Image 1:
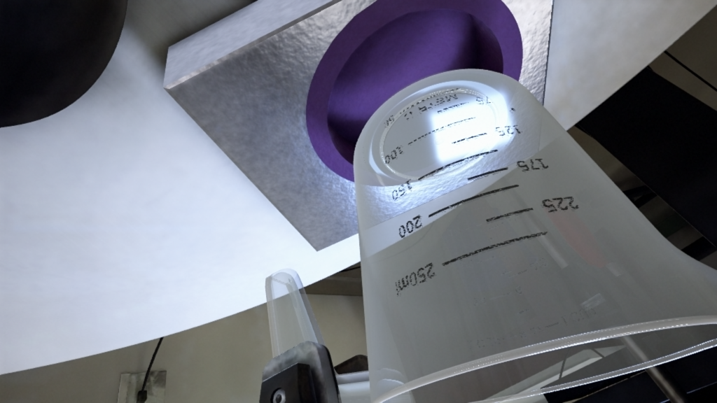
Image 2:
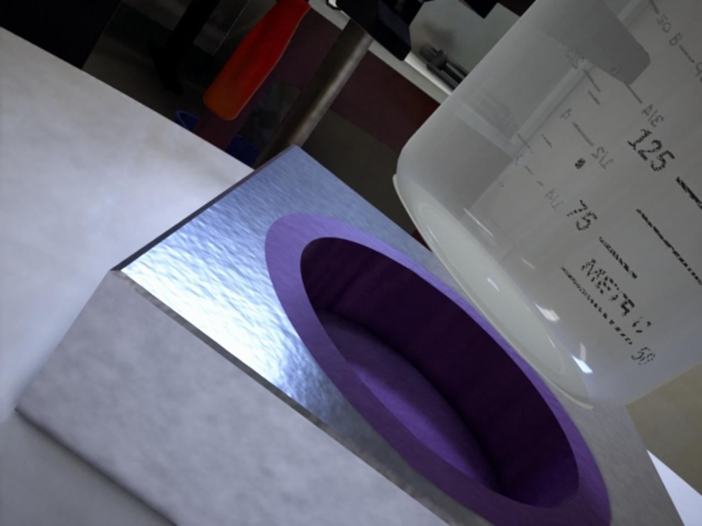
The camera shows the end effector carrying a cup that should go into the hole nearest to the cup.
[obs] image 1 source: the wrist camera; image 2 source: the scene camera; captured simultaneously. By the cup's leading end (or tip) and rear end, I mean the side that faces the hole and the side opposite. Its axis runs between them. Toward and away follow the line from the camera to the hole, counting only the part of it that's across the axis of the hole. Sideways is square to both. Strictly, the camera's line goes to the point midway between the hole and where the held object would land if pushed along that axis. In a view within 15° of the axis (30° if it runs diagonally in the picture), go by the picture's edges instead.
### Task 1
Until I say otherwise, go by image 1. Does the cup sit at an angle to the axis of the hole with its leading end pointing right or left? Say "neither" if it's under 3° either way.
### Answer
right

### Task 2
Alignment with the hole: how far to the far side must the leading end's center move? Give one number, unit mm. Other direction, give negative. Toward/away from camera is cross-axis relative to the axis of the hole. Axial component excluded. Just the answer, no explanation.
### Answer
-5.6
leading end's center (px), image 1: (438, 138)
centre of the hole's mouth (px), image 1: (416, 106)
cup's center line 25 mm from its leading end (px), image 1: (458, 189)
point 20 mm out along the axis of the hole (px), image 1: (437, 137)
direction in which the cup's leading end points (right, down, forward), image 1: [-0.15, -0.79, 0.59]
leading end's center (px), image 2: (488, 288)
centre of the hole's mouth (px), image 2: (443, 355)
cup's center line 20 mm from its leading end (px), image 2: (565, 226)
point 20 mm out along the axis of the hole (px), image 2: (508, 288)
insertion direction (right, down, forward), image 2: [-0.61, 0.73, 0.32]
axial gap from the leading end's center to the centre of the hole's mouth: 16.1 mm
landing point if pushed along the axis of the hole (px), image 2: (438, 341)
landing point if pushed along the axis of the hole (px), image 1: (422, 115)

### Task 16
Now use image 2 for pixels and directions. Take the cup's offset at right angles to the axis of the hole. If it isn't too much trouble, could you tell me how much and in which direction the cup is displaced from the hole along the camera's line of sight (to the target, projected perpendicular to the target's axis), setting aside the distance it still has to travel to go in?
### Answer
4.7 mm away from the camera

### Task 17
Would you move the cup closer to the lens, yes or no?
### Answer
Yes
